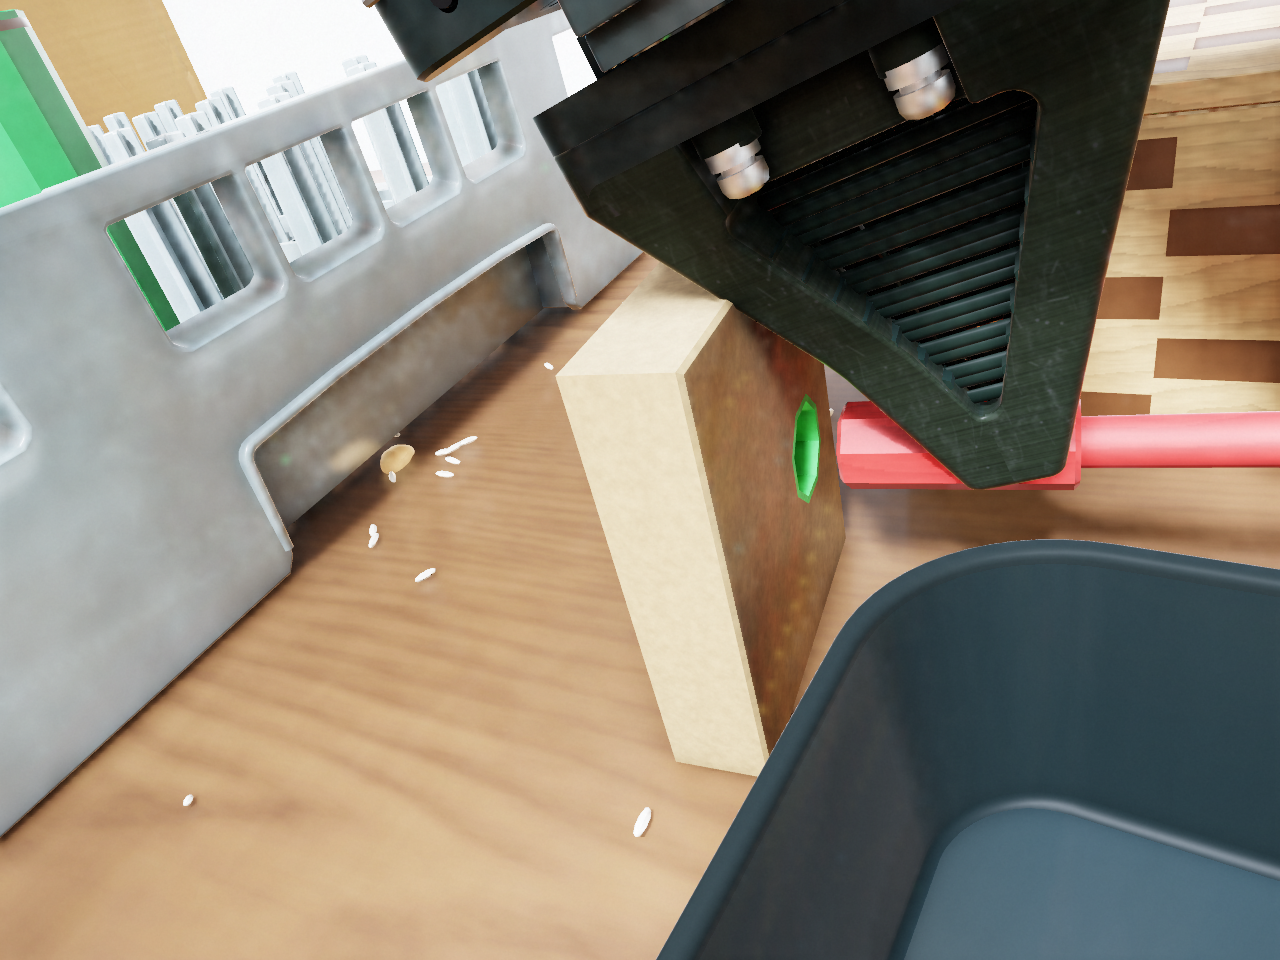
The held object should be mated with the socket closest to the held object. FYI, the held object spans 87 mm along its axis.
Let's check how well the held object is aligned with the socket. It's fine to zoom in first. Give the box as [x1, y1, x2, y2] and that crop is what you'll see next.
[740, 260, 1250, 770]
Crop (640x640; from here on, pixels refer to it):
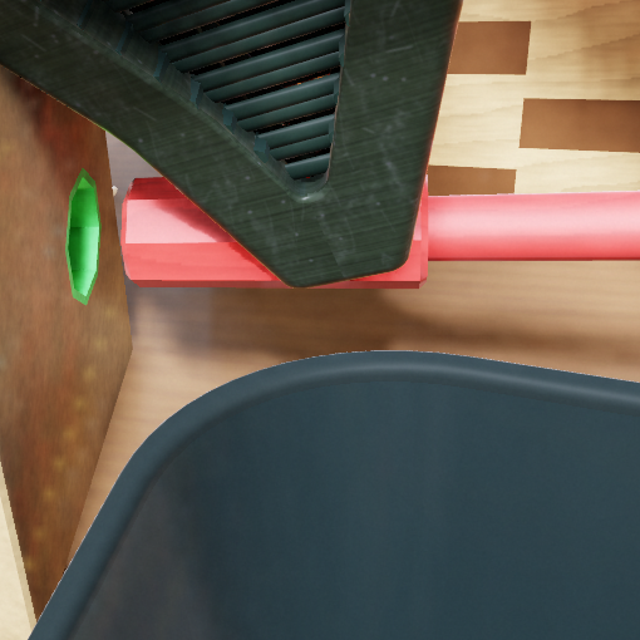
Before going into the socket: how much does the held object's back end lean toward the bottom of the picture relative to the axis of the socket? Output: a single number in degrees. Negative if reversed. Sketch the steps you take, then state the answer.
Leading end at (131, 233)
50 mm back along its center line: (560, 226)
If it were straight, that would be at (560, 237)
The difference has a component of 11.0 px toward the top of the picture
At about 8.55 px/mm, that's 11.0 / 8.55 = 1.3 mm
Its back end leans asin(1.3 / 50) = 1° that way, so its leading end points toward the bottom of the picture
Answer: -1
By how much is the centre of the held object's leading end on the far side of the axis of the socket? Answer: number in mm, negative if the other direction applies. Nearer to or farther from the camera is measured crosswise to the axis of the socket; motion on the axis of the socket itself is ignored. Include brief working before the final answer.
Leading end at (131, 233), socket at (84, 237)
Gap along the axis ≈ 7.2 mm
Pushed straight in, it lands at (80, 232)
Its miss has a component of 4.4 px to the near side
Scale that way ≈ 1.83 px/mm
Offset = 4.4 / 1.83 = 2.4 mm
Answer: -2.4
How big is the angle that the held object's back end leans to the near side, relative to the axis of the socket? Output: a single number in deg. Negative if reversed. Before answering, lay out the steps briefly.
If it were straight, the held object would be seen about 78° from end-on
It's seen about 78° from end-on
Its back end leans 78 - 78 = 0°
Answer: 0
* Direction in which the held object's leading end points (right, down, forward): [-0.90, 0.00, 0.43]
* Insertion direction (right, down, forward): [-0.90, -0.03, 0.43]
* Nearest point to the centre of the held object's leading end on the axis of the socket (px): (135, 237)
